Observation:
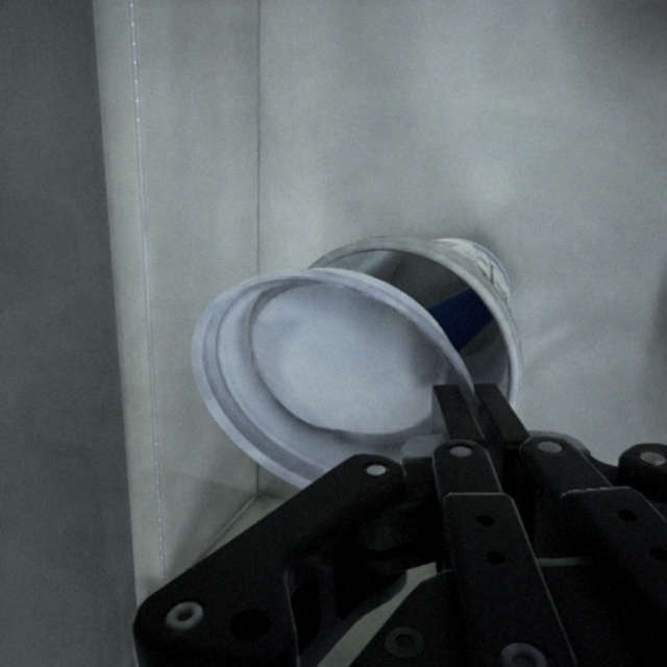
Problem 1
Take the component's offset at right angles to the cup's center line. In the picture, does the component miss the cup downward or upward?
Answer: It misses upward in the picture.
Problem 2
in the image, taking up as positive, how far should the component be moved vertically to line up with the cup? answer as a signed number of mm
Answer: -6.2 mm
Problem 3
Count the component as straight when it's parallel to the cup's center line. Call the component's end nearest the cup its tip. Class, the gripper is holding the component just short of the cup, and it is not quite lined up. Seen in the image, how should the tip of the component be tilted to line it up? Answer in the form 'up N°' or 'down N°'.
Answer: down 21°
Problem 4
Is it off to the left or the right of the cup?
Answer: left
